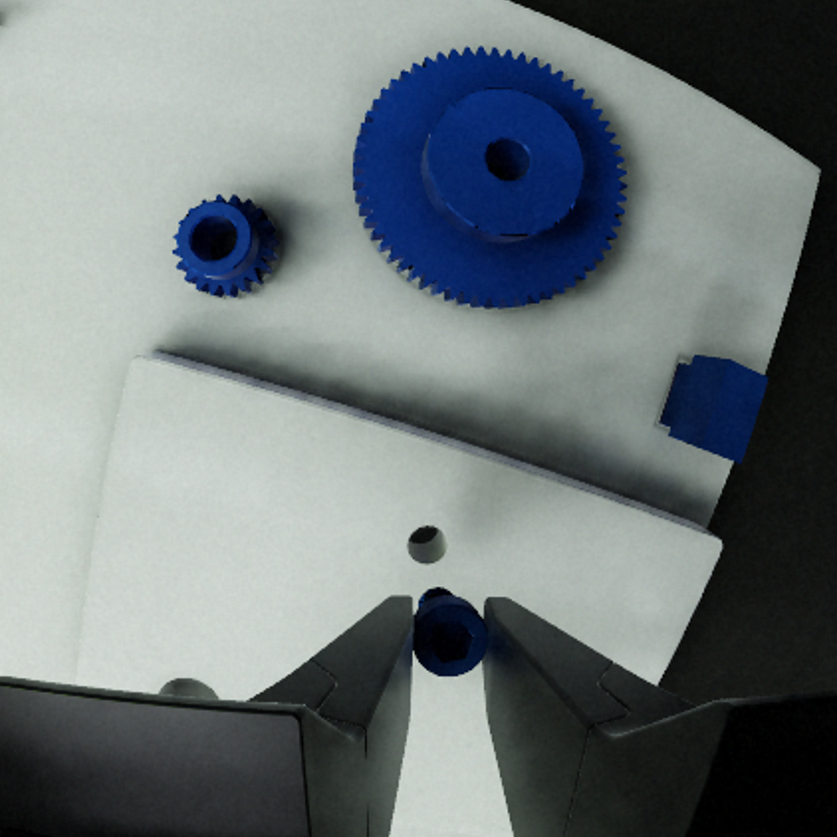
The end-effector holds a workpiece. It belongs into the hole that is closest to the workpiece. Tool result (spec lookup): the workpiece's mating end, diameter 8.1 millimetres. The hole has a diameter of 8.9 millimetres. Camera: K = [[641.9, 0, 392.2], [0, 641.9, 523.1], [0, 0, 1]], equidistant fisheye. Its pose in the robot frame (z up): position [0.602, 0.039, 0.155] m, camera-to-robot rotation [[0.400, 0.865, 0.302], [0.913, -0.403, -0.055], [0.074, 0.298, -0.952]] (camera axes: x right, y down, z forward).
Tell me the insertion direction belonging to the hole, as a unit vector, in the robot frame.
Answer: [0.00, 0.00, -1.00]

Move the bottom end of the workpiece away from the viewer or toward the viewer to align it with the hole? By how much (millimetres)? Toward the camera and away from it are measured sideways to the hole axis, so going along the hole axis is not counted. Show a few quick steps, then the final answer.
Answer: Leading end at x=437, y=605, hole at x=427, y=545
Gap along the axis ≈ 15.8 mm
Pushed straight in, it lands at x=427, y=577
Its miss has a component of 29.9 px away from the viewer
Scale that way ≈ 4.07 px/mm
Offset = 29.9 / 4.07 = 7.3 mm
=> toward, 7.3 mm

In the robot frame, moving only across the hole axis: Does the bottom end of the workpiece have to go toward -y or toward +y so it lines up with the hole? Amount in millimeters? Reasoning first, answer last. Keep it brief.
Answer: Move to the right ≈ 2.5 mm, along [0.08, 1.00, 0.00]
Move away from the viewer ≈ -7.3 mm, along [1.00, -0.08, 0.00]
y: 2.5 × 1.0 + -7.3 × -0.08 = 3.1 mm
=> +y, 3.1 mm

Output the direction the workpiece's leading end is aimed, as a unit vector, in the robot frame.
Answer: [0.23, -0.03, -0.97]

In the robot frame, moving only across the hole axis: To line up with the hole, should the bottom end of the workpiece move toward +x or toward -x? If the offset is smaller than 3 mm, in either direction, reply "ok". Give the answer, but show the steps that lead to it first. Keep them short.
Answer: Move to the right ≈ 2.5 mm, along [0.08, 1.00, 0.00]
Move away from the viewer ≈ -7.3 mm, along [1.00, -0.08, 0.00]
x: 2.5 × 0.08 + -7.3 × 1.0 = -7.1 mm
=> -x

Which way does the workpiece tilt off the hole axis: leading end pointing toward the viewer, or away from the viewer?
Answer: away

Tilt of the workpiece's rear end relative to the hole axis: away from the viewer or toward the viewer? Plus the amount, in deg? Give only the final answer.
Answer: toward, 13°

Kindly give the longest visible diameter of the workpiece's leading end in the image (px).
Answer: 39 px

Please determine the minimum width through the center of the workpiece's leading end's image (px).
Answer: 38 px

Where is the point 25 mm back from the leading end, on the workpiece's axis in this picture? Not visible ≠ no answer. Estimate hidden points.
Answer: x=448, y=636

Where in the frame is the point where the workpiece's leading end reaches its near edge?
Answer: x=430, y=587

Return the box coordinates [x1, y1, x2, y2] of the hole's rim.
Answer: [408, 526, 447, 563]

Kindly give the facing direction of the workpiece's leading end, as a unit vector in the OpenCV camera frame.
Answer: [-0.01, -0.08, 1.00]

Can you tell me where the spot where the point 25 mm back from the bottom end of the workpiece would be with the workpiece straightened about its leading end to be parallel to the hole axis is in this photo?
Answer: x=457, y=666
